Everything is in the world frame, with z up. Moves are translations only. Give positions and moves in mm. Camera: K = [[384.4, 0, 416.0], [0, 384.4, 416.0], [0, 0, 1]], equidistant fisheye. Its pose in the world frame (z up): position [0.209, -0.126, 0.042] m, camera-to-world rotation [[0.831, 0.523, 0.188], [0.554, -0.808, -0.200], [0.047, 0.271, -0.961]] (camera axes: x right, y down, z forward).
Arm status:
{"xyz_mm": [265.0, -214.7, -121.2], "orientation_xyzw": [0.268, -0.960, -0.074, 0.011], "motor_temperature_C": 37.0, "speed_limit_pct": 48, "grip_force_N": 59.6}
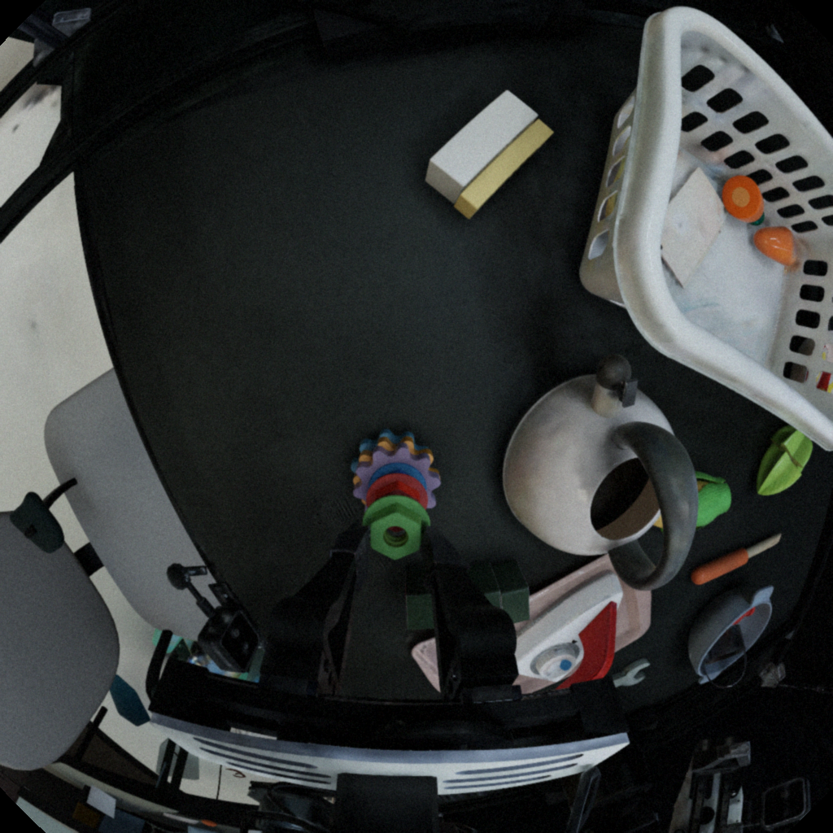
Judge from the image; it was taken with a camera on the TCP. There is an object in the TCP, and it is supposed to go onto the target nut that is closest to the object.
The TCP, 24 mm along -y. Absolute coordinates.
[265.0, -238.7, -121.2]
